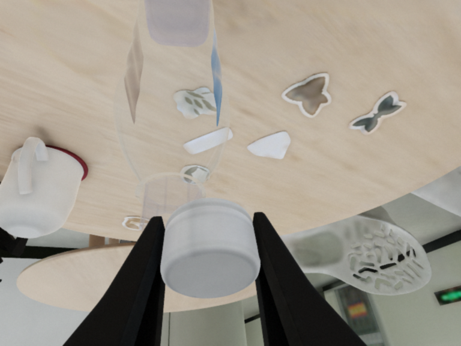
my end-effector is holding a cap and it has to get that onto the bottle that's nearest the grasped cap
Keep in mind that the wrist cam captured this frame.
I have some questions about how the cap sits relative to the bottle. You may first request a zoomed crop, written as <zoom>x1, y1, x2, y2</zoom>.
<zoom>90, 70, 330, 310</zoom>
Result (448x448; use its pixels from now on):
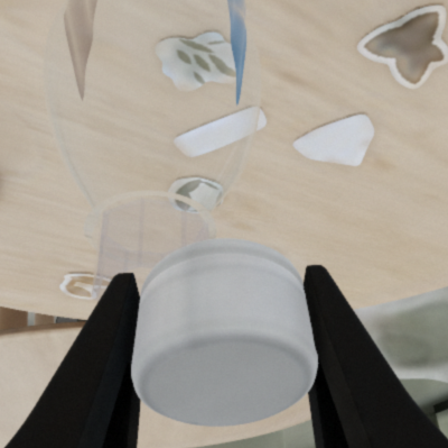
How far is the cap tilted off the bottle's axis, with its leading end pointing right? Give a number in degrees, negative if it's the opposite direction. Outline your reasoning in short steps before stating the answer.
Leading end at x=223, y=287
20 mm back along its center line: x=226, y=378
If it were straight, that would be at x=228, y=389
The difference has a component of 3.6 px left
At about 5.63 px/mm, that's 3.6 / 5.63 = 0.6 mm
Its back end leans asin(0.6 / 20) = 2° that way, so its leading end points right
=> 2
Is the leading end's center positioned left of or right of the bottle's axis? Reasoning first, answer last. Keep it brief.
Leading end at x=223, y=287, bottle at x=151, y=291
Gap along the axis ≈ 6.4 mm
Pushed straight on, it lands at x=221, y=259
Its miss has a component of 70.6 px right
Scale that way ≈ 4.59 px/mm
Offset = 70.6 / 4.59 = 15.4 mm
=> right
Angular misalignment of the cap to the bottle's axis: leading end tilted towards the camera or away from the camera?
away
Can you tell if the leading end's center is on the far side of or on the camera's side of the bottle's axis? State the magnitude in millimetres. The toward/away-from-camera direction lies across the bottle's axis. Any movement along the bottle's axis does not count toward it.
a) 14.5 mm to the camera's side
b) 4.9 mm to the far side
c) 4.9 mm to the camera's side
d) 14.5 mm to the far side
a
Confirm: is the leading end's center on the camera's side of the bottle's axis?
yes
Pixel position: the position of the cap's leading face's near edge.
x=227, y=233
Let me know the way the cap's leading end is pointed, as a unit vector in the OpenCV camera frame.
[-0.09, -0.65, 0.76]
